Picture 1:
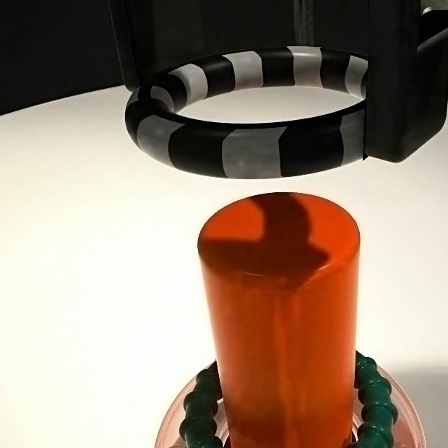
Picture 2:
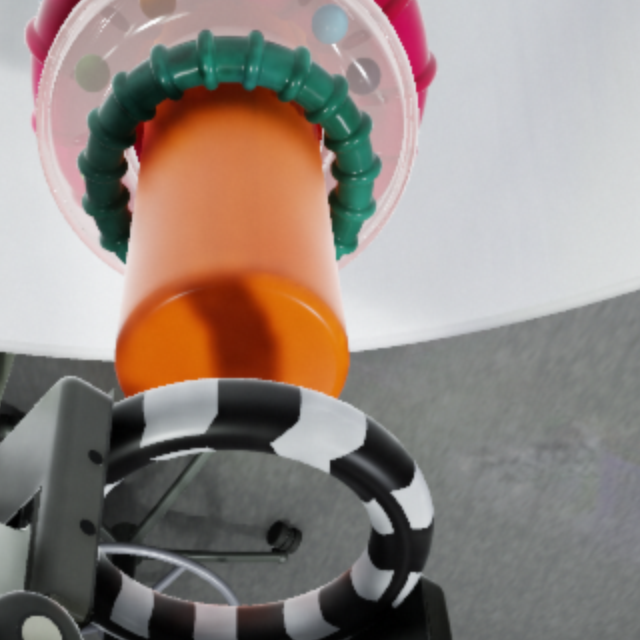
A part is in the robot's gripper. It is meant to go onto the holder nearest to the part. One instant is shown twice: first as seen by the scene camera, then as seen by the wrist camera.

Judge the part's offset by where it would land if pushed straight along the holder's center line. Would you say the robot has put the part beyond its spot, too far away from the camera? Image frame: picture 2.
Yes
